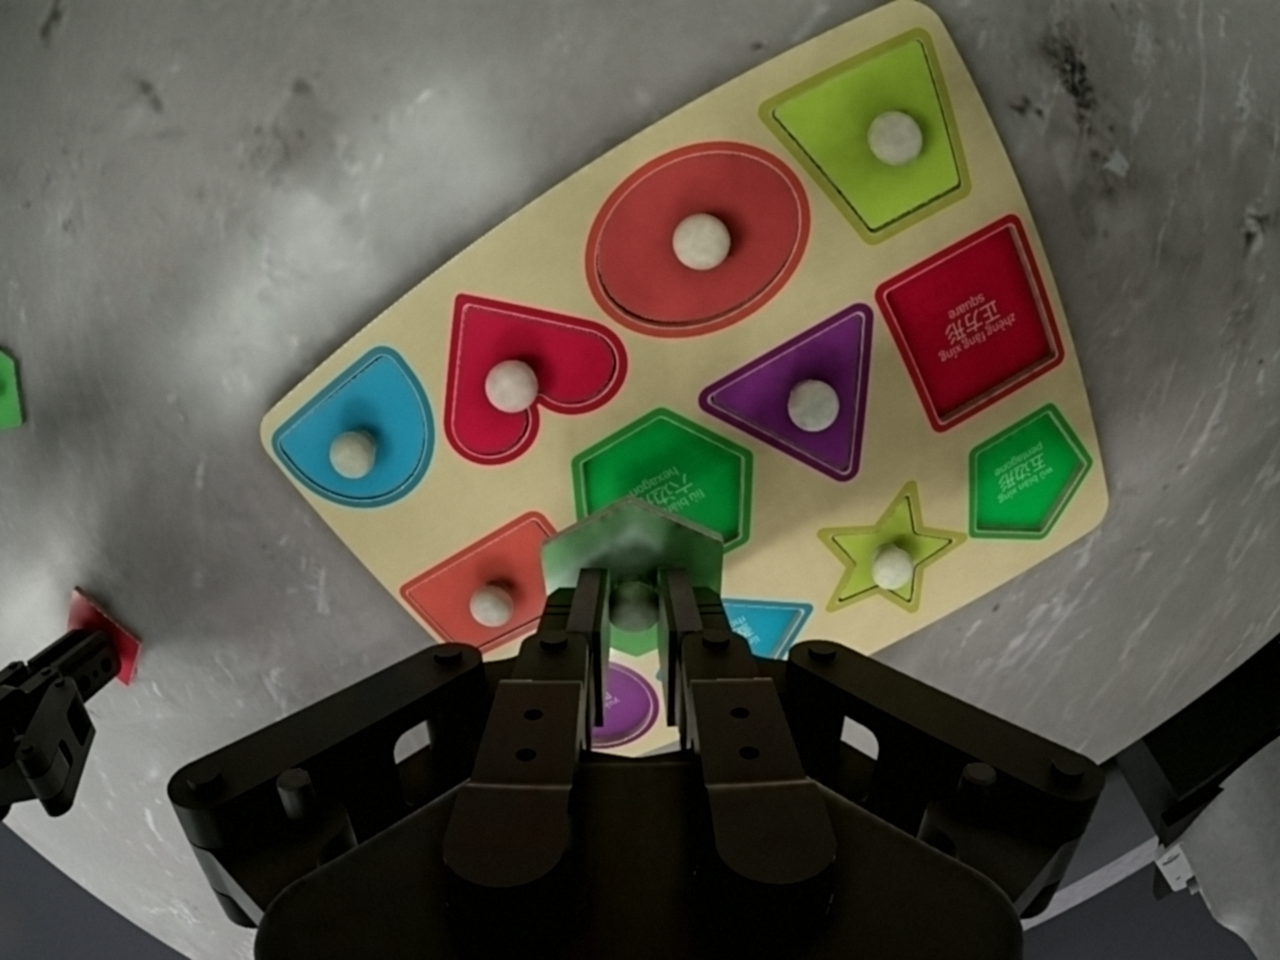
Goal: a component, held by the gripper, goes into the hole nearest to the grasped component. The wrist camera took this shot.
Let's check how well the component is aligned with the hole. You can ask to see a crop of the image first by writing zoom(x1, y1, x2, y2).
zoom(410, 280, 830, 700)
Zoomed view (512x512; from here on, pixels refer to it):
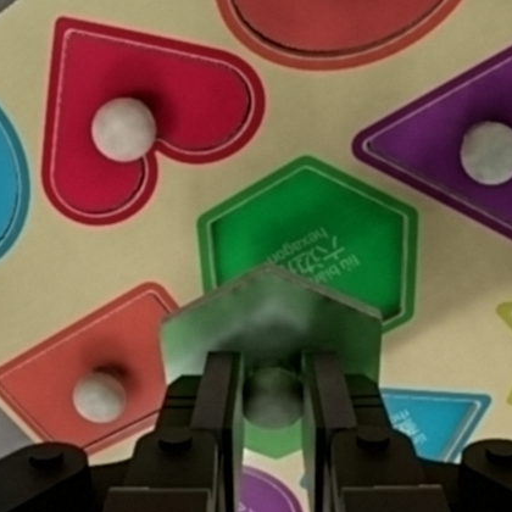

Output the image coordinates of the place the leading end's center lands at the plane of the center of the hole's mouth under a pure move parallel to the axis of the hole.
(273, 291)

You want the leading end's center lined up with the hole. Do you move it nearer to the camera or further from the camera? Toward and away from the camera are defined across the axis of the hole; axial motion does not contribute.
Nearer

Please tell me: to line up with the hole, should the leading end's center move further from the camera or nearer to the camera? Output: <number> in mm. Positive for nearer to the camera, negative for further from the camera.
5.8

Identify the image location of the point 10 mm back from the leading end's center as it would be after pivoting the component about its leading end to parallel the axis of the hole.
(271, 394)

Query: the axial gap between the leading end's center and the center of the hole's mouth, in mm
29.1

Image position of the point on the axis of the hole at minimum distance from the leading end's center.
(313, 340)

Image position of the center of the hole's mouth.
(309, 269)

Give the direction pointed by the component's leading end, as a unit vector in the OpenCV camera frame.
[-0.02, -0.51, 0.86]

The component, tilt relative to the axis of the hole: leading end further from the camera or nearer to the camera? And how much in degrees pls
3° nearer

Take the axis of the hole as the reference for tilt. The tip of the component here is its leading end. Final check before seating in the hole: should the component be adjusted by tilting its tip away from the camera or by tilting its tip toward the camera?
It should be adjusted by tilting its tip 3° away from the camera.

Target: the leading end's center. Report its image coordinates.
(272, 364)

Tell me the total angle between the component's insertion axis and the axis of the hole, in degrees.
3
